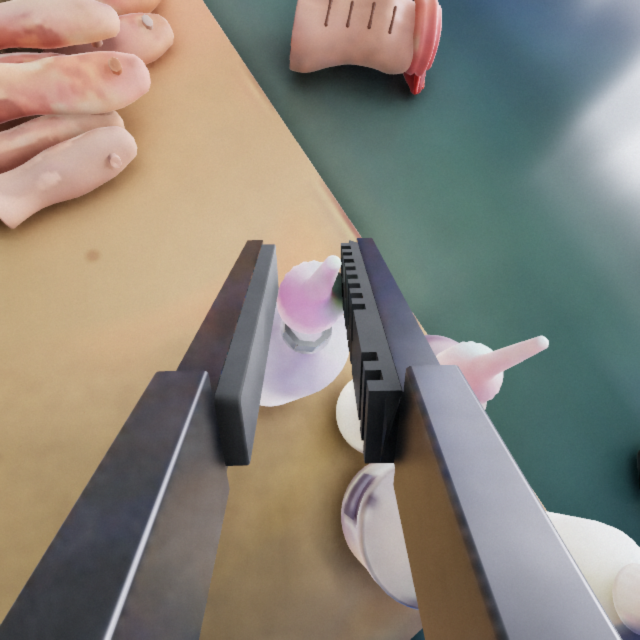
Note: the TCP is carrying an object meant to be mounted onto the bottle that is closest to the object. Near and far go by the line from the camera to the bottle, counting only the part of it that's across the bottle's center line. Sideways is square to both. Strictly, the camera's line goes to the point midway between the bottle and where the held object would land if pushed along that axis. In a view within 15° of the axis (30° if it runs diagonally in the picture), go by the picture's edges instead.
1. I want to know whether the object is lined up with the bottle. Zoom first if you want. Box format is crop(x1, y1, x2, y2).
crop(190, 150, 410, 370)
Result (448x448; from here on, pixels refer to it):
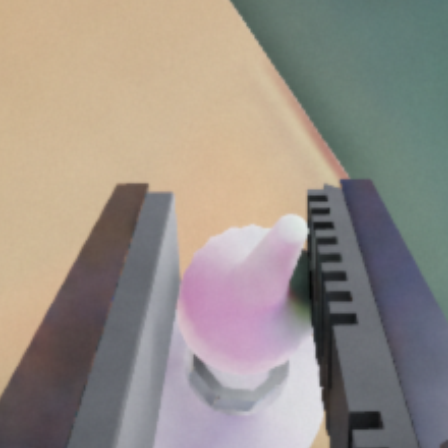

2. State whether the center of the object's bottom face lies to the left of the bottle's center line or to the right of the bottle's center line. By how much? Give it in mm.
2.1 mm left

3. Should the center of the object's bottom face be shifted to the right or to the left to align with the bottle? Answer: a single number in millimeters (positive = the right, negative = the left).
2.1

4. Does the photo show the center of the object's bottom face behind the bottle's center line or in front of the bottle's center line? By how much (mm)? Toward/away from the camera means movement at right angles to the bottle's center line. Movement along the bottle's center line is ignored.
4.5 mm behind

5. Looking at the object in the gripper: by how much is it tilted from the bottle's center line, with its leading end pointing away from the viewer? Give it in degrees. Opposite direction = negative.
7

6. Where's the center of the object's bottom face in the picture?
x=241, y=310

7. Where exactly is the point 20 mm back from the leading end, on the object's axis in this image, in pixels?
x=263, y=270

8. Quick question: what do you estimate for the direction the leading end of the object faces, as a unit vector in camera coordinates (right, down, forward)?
[-0.14, 0.16, 0.98]

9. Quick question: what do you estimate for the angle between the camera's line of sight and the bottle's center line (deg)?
18

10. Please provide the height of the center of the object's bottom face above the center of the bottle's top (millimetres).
2.2

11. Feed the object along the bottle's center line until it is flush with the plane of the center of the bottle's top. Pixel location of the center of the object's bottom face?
x=239, y=316

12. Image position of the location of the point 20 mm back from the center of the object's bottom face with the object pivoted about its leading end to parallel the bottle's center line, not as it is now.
x=268, y=248
